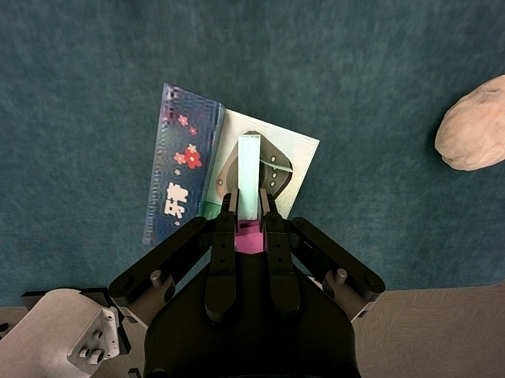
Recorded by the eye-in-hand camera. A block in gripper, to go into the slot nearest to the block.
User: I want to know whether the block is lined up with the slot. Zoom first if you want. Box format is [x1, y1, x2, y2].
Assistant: [190, 130, 290, 230]
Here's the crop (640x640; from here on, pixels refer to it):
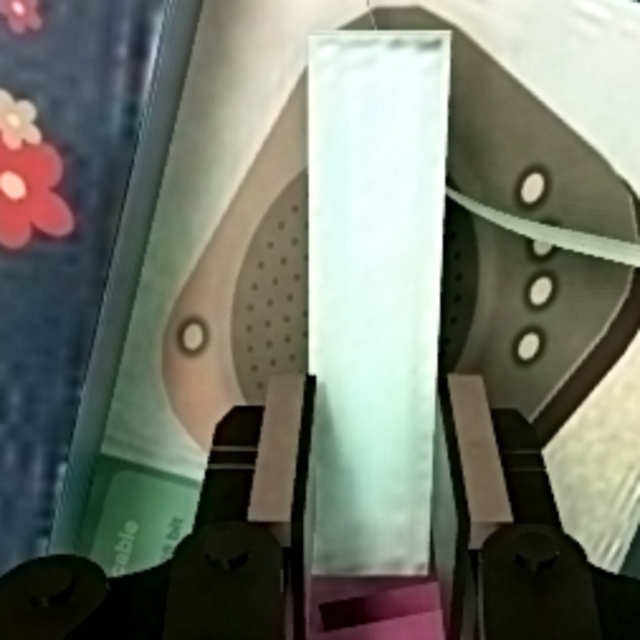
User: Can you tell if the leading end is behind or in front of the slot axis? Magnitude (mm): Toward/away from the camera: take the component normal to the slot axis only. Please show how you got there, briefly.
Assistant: Leading end at (370, 567), slot at (380, 606)
Gap along the axis ≈ 5.9 mm
Pushed straight in, it lands at (378, 600)
Its miss has a component of 6.7 px away from the viewer
Scale that way ≈ 3.18 px/mm
Offset = 6.7 / 3.18 = 2.1 mm
Answer: behind, 2.1 mm
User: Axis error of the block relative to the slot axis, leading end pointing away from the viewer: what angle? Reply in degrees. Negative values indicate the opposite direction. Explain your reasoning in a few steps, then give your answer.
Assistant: If it were straight, the block would be seen about 63° from end-on
It's seen about 61° from end-on
Its rear end leans 63 - 61 = 2° toward the viewer, so its leading end points away from the viewer
Answer: 2
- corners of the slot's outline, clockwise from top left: (318, 604), (440, 581), (445, 608), (317, 633)
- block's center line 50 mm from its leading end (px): (374, 252)
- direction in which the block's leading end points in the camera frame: [-0.02, 0.94, 0.33]
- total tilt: 12°
